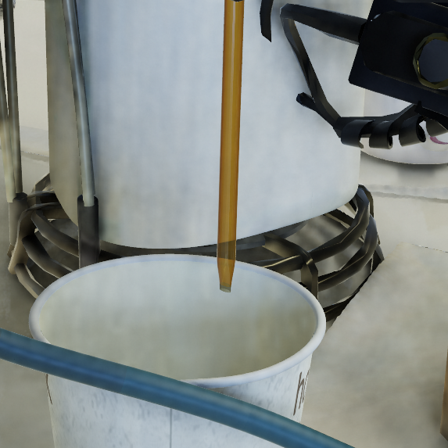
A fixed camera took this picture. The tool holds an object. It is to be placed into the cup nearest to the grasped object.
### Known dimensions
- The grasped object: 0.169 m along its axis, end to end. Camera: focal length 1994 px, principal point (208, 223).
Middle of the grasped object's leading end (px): (225, 290)
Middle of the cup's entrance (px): (177, 314)
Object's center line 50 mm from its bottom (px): (230, 136)
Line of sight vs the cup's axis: 64°
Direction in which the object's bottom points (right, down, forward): [-0.02, 0.90, 0.43]
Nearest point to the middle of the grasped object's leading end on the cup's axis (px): (178, 288)
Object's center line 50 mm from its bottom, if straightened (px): (229, 134)
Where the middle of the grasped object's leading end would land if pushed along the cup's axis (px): (224, 316)
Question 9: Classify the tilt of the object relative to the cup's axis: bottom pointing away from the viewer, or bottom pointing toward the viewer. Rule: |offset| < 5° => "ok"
ok
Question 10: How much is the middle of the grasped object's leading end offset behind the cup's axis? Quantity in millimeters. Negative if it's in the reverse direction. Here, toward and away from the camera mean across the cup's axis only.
-1
